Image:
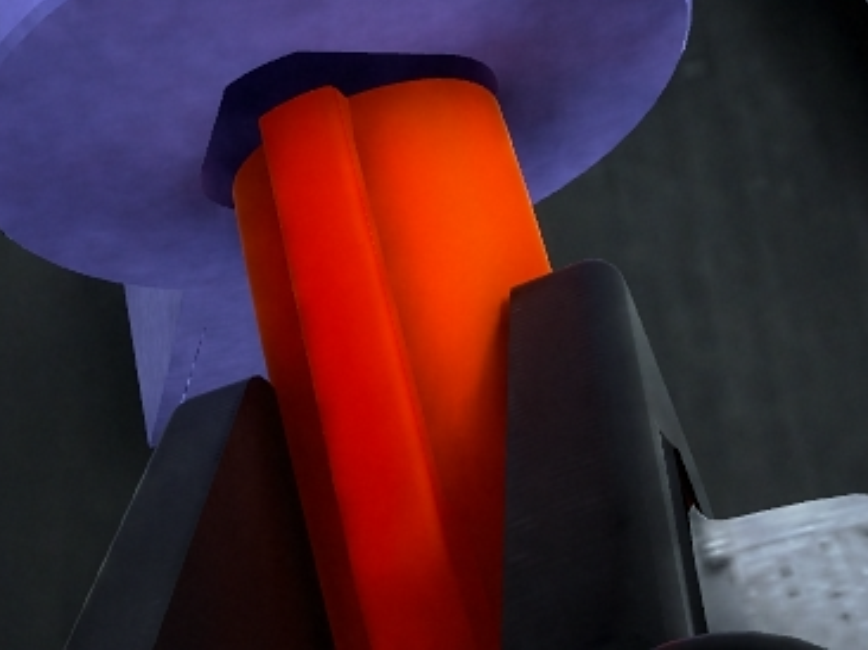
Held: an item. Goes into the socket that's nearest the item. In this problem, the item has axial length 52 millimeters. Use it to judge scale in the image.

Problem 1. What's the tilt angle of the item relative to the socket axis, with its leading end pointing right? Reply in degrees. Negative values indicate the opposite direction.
1

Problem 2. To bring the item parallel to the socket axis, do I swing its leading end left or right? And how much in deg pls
1° left

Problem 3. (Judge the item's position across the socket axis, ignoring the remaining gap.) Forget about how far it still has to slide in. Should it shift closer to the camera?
Yes
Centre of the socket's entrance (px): (340, 134)
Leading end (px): (358, 147)
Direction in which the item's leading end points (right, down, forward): [-0.21, -0.86, 0.47]
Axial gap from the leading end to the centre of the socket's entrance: 0.7 mm
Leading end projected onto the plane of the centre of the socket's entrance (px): (356, 140)
